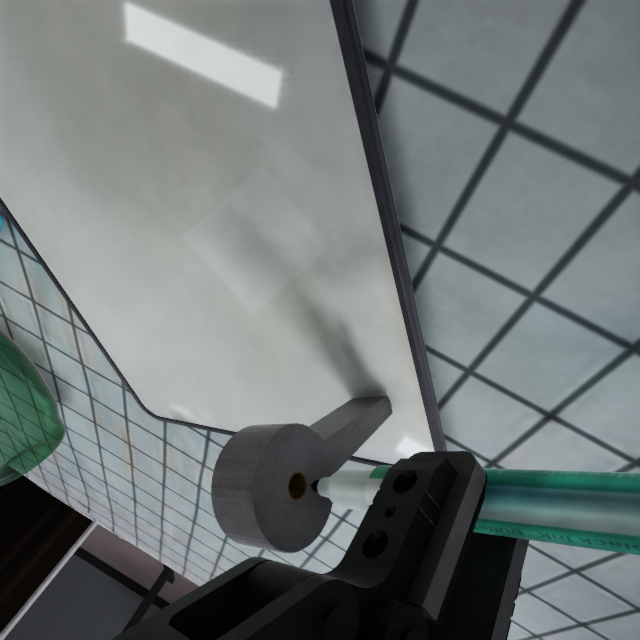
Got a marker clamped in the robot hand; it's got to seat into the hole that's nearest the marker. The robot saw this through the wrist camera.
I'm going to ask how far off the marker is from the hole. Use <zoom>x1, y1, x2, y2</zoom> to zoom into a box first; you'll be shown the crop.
<zoom>280, 410, 410, 540</zoom>
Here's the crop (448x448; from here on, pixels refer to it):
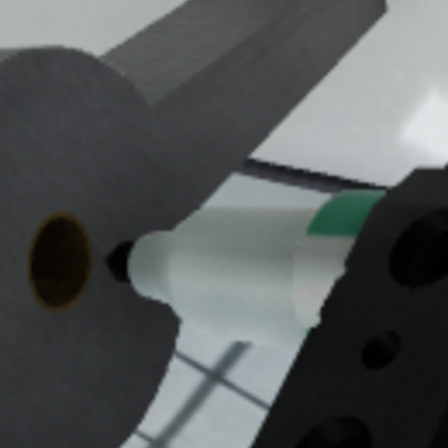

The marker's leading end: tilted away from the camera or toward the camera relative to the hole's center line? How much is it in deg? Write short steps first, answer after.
If it were straight, the marker would be seen about 49° from end-on
It's seen about 38° from end-on
Its back end leans 49 - 38 = 11° toward the camera, so its leading end points away from the camera
So: Away, 11°

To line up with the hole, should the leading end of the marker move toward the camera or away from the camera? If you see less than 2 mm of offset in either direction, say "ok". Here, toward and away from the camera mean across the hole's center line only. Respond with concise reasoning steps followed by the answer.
Leading end at (109, 261), hole at (60, 261)
Gap along the axis ≈ 1.8 mm
Pushed straight in, it lands at (96, 260)
Its miss has a component of 35.7 px away from the camera
Scale that way ≈ 6.47 px/mm
Offset = 35.7 / 6.47 = 5.5 mm
So: Toward
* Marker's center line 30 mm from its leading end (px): (315, 278)
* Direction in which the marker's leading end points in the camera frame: [-0.63, 0.21, 0.75]
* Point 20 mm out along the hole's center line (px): (216, 273)
